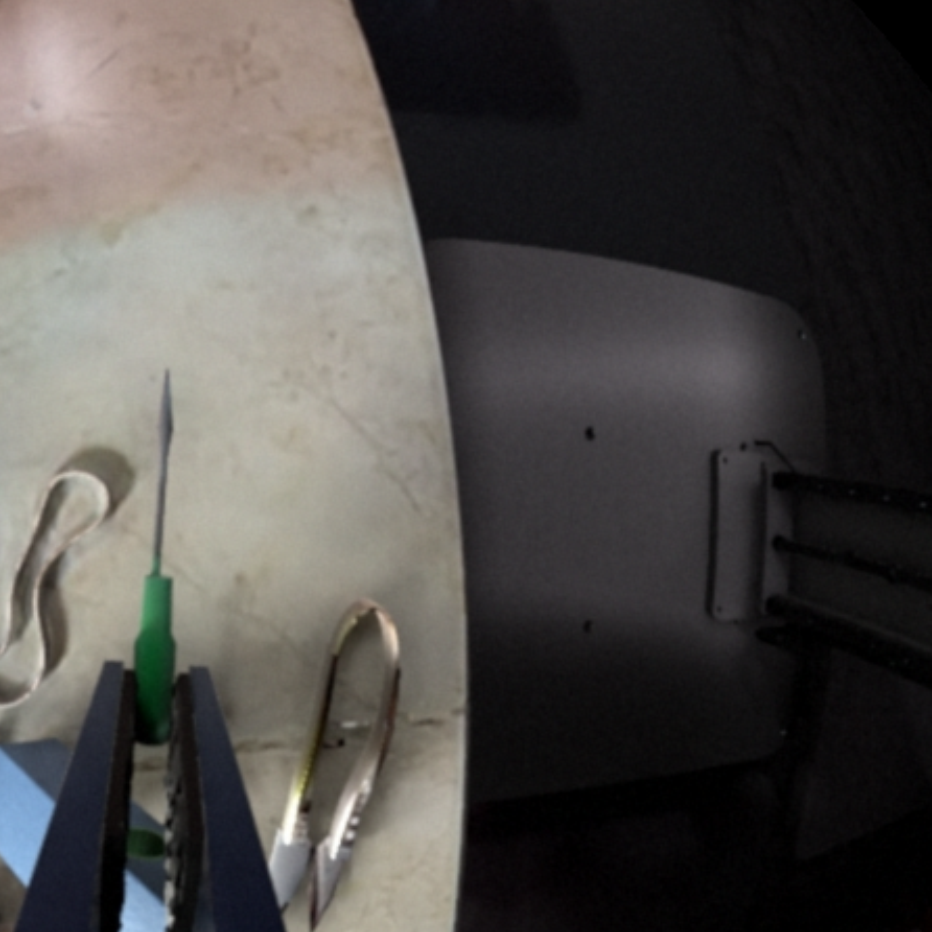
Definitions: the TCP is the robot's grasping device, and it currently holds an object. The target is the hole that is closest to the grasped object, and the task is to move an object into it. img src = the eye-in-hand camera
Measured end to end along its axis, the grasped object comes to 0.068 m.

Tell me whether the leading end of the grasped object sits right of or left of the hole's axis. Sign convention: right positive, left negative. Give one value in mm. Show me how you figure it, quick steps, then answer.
Leading end at (150, 741), hole at (142, 842)
Gap along the axis ≈ 26.0 mm
Pushed straight in, it lands at (130, 855)
Its miss has a component of 10.0 px left
Scale that way ≈ 4.79 px/mm
Offset = 10.0 / 4.79 = 2.1 mm
Answer: -2.1
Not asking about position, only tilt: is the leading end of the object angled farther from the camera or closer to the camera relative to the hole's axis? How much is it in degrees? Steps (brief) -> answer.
If it were straight, the object would be seen about 67° from end-on
It's seen about 68° from end-on
Its rear end leans 68 - 67 = 1° farther from the camera, so its leading end points closer to the camera
Answer: 1 deg closer
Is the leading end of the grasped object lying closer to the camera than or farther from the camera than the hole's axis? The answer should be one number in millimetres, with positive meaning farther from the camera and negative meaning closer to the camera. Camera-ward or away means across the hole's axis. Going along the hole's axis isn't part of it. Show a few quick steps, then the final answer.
Leading end at (150, 741), hole at (142, 842)
Gap along the axis ≈ 26.0 mm
Pushed straight in, it lands at (130, 855)
Its miss has a component of 14.6 px closer to the camera
Scale that way ≈ 2.52 px/mm
Offset = 14.6 / 2.52 = 5.8 mm
Answer: -5.8
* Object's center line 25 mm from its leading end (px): (157, 610)
